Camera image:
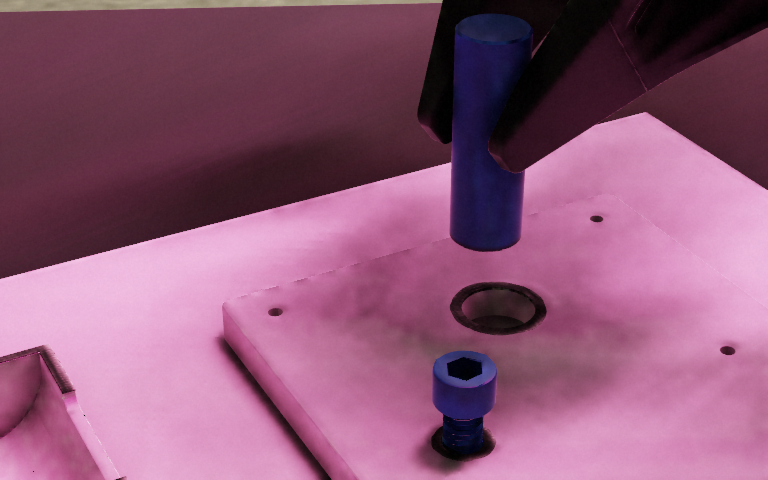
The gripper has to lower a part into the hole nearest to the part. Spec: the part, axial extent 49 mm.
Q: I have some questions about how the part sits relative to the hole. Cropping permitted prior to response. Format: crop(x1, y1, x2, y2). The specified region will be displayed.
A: crop(260, 0, 730, 470)
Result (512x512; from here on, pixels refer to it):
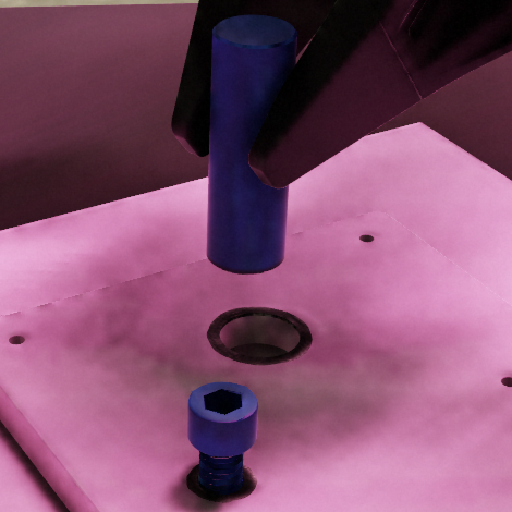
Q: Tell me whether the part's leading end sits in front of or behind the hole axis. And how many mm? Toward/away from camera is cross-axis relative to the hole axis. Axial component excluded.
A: In front, 3 mm
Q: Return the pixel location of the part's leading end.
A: [245, 255]
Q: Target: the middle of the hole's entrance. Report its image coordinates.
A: [259, 334]
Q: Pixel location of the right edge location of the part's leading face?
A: [284, 257]
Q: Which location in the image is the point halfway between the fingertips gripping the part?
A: [228, 163]
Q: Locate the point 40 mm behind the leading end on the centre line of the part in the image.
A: [253, 75]
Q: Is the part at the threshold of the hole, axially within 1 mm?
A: No
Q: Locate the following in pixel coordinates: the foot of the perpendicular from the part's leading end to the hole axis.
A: [263, 249]
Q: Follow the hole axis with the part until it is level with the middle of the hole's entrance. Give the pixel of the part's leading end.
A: [242, 341]
